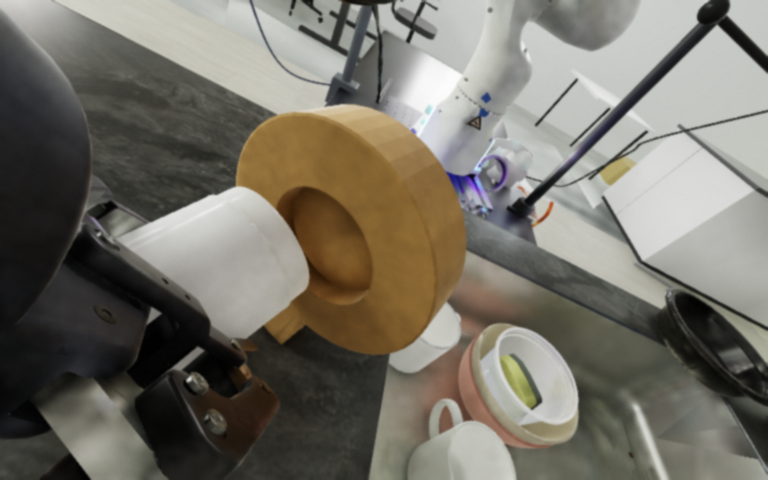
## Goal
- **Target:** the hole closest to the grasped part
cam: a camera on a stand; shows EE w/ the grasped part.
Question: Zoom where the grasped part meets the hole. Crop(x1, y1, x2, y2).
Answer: crop(130, 50, 450, 370)
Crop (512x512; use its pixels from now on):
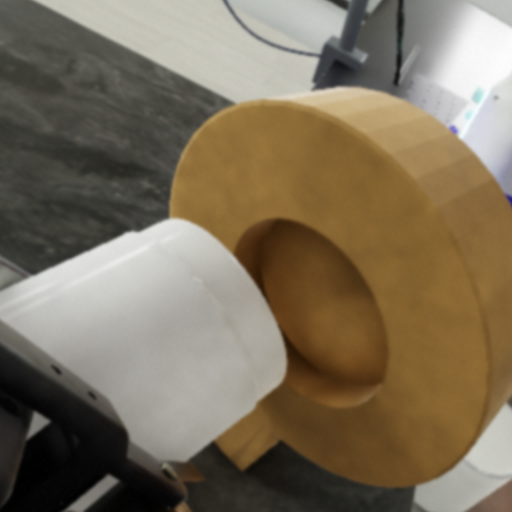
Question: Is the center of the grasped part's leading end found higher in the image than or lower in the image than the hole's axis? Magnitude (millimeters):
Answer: 17 mm higher
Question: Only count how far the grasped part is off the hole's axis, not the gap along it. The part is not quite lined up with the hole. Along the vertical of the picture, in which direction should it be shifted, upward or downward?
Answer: Downward
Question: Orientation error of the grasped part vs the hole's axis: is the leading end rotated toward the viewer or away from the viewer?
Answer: Toward
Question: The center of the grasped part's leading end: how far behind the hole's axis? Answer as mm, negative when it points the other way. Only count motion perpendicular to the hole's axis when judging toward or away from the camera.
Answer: 22
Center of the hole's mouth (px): (303, 318)
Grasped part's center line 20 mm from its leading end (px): (174, 335)
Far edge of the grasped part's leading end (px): (200, 320)
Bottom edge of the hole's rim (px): (354, 406)
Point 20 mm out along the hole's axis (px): (258, 346)
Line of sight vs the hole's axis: 53 degrees
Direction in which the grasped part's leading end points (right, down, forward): [0.63, -0.51, 0.58]
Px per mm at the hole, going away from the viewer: 1.8
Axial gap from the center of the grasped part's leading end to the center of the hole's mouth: 9 mm
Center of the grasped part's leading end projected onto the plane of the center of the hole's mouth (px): (245, 294)
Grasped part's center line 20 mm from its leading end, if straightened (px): (175, 329)
